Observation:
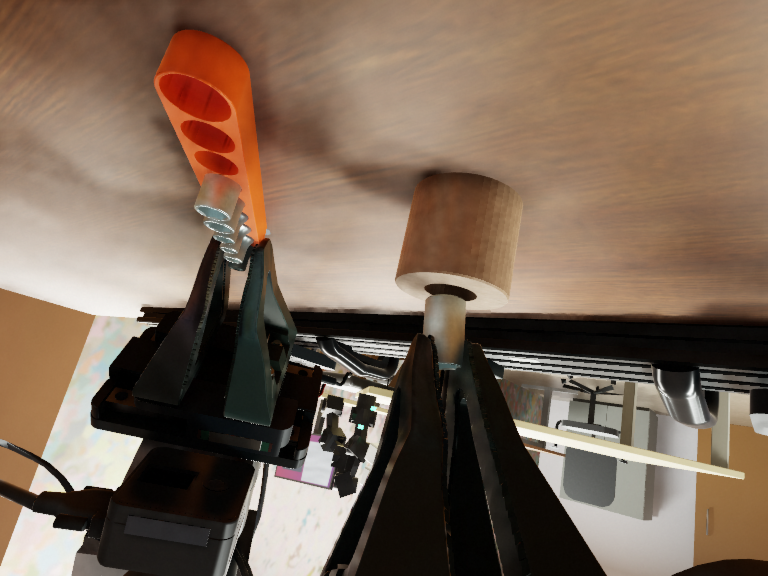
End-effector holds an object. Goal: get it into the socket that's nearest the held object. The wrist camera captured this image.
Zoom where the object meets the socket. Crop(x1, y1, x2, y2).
crop(390, 260, 530, 400)
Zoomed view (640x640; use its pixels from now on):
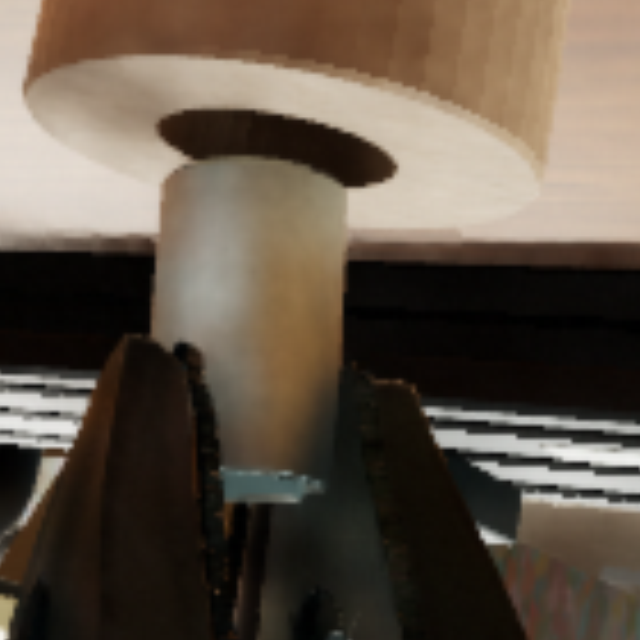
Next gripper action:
Swing the object's back end 7° left and 2° farther from the camera, pivoting on its leading end. Move the object 0.22 cm closer to the camera. Then guide it straight in.
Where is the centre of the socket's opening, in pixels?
(275, 150)
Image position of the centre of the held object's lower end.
(254, 184)
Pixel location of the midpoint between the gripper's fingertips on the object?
(238, 405)
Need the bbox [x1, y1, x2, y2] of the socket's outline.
[156, 107, 397, 189]
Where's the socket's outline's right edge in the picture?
(397, 172)
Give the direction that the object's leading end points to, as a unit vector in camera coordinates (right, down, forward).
[0.10, -0.94, 0.32]
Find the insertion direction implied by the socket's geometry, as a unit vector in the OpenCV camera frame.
[0.21, -0.94, 0.27]
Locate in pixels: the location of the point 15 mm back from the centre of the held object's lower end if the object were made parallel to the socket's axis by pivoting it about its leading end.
(213, 401)
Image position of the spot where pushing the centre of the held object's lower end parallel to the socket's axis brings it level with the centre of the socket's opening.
(259, 156)
